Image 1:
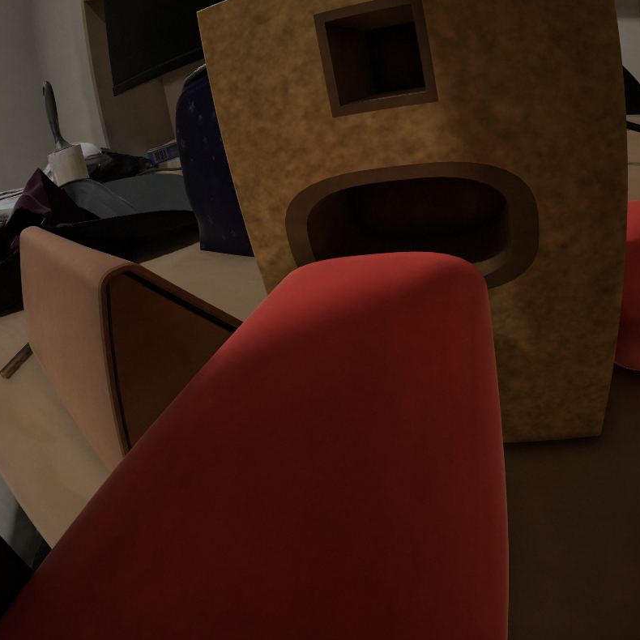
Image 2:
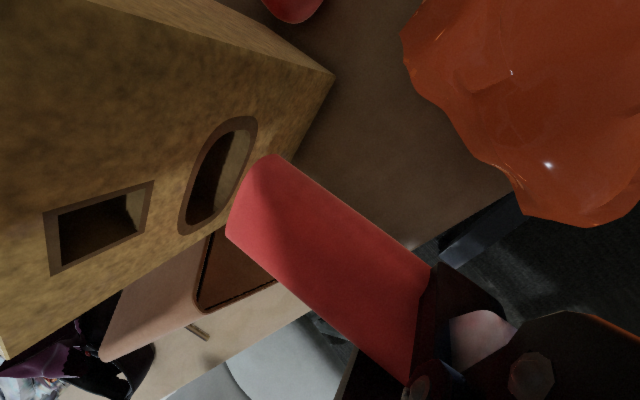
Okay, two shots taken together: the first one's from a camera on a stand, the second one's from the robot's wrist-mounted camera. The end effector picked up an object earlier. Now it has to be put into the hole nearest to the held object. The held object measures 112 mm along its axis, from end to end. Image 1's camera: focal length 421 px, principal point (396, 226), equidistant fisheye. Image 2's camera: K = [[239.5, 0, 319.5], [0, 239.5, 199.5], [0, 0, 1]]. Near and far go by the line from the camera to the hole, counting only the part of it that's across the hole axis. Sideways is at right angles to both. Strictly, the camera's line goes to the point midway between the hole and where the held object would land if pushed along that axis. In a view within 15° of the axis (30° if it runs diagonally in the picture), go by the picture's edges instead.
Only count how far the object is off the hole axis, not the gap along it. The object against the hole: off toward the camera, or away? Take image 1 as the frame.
away
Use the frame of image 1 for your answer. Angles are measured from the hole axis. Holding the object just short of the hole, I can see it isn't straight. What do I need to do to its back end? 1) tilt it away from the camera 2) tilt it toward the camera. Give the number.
1
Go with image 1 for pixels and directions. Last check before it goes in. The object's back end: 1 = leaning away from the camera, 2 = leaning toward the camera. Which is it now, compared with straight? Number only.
2
